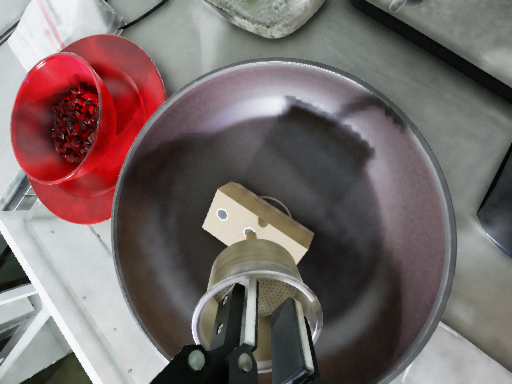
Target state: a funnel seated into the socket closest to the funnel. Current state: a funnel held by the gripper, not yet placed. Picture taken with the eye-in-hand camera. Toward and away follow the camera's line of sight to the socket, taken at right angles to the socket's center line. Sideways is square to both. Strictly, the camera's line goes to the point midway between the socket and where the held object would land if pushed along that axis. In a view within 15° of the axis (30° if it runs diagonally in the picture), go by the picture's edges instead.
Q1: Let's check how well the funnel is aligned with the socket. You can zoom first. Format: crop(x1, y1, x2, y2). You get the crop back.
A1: crop(190, 190, 290, 290)
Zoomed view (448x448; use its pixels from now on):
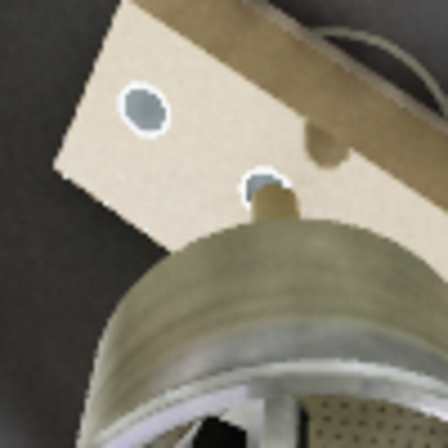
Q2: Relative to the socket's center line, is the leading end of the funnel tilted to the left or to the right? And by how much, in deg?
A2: left, 20°
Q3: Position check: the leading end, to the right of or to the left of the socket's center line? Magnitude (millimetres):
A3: right, 2.4 mm
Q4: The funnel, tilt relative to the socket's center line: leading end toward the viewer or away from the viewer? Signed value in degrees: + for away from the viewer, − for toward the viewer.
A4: 18
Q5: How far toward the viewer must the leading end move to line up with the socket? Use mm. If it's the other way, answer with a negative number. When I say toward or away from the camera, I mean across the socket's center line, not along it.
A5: -6.5
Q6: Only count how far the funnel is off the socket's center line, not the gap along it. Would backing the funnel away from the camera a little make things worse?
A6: No
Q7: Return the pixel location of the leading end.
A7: [274, 204]
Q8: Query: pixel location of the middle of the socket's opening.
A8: [267, 195]
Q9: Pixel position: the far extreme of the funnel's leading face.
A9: [261, 223]
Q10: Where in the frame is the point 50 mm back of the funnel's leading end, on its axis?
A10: [286, 361]
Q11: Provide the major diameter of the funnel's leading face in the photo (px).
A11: 49 px
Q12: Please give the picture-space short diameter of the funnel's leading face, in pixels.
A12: 43 px
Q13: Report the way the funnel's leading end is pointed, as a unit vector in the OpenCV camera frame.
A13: [-0.06, -0.31, 0.95]
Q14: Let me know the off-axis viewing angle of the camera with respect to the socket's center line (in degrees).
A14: 39°
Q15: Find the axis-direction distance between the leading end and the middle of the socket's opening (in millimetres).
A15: 8.9 mm
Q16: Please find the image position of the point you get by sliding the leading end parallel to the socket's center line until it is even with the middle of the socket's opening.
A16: [291, 184]
